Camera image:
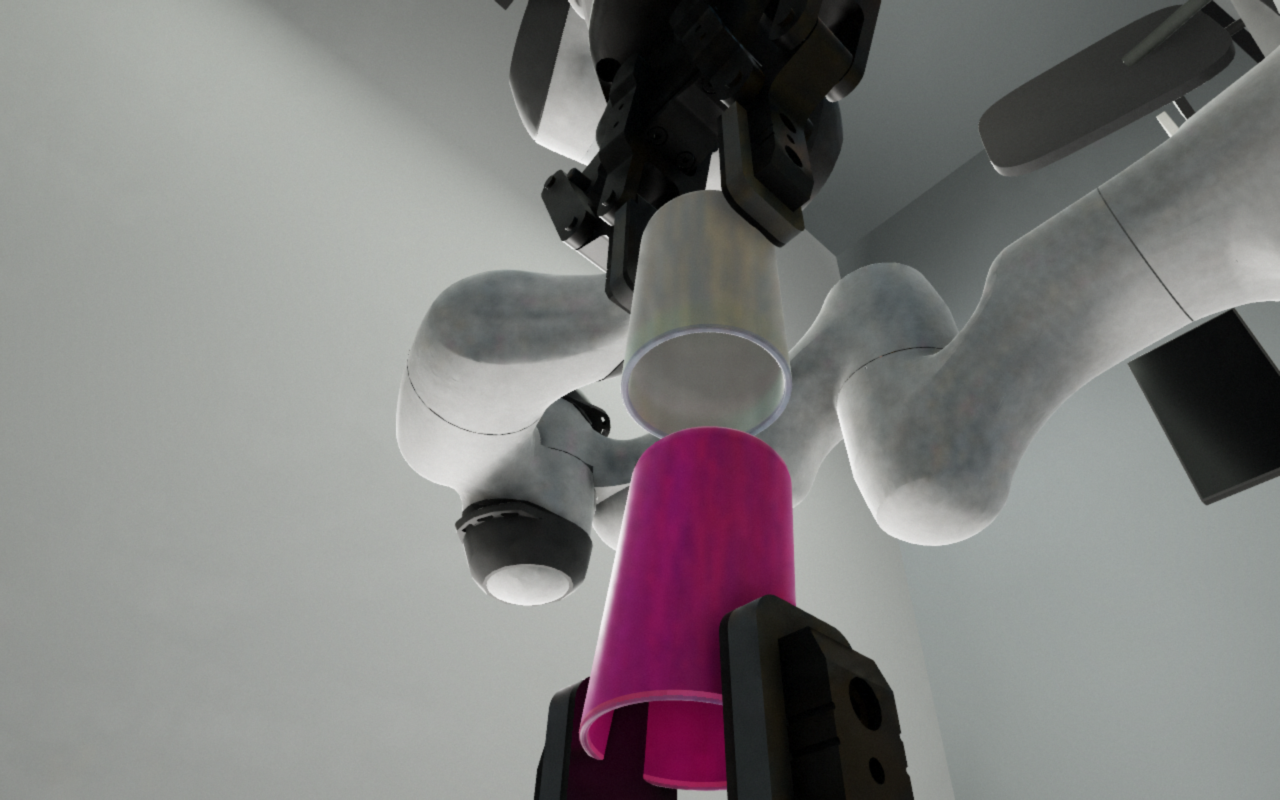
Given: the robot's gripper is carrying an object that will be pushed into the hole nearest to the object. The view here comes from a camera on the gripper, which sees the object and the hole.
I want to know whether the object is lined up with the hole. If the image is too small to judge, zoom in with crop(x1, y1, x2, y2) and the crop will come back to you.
crop(360, 40, 1120, 800)
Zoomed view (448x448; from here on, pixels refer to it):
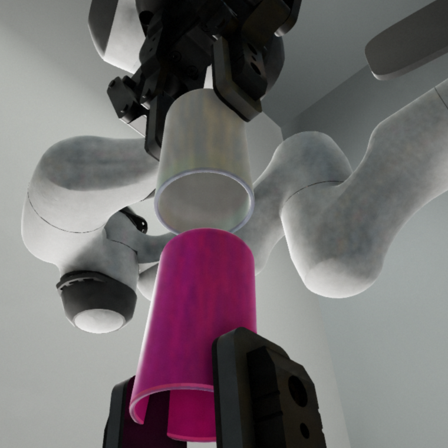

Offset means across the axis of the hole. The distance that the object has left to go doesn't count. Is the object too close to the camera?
Yes.

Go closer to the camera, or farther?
Farther.

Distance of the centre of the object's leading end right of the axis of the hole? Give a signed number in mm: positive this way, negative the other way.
0.6

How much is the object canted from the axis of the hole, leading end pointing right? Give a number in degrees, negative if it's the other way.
3

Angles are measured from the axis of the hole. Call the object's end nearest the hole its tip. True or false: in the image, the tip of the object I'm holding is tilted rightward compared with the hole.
True

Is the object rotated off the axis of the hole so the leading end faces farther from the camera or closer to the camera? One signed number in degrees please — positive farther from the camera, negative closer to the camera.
2

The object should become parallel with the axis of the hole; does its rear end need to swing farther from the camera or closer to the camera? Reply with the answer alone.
farther
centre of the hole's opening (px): (203, 207)
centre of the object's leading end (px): (207, 253)
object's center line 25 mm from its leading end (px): (205, 319)
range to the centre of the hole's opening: 17.6 cm
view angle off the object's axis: 49°
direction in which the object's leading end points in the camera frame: [0.08, -0.70, 0.71]
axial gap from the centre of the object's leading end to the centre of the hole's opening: 22.5 mm
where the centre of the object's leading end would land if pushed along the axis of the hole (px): (205, 204)
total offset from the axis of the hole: 1.6 mm
